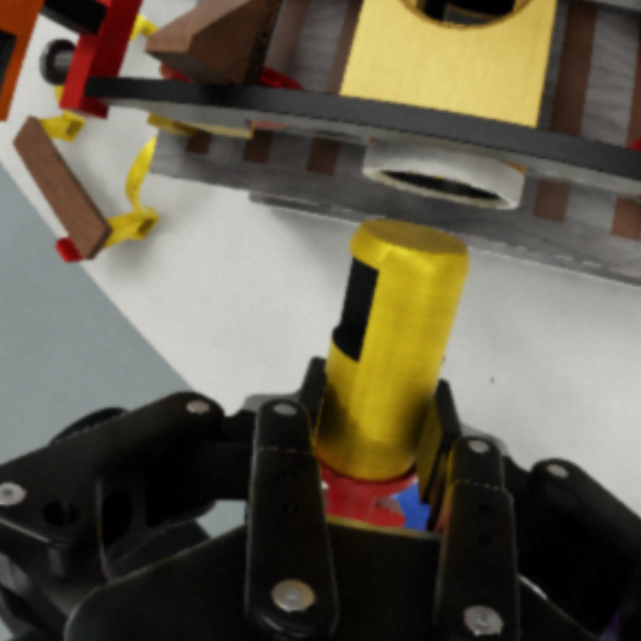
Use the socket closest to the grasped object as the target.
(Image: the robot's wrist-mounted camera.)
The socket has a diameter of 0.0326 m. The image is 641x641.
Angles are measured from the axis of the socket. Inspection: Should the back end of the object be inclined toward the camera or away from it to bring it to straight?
The back end should be inclined 15° toward the camera.

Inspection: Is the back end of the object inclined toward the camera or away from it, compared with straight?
The back end is inclined 15° away from the camera.

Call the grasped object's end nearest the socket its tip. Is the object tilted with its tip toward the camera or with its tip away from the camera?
It's tilted 15° with its tip toward the camera.

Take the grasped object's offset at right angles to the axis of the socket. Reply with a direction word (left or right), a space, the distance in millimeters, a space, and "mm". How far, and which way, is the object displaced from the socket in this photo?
left 4 mm

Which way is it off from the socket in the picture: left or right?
Left
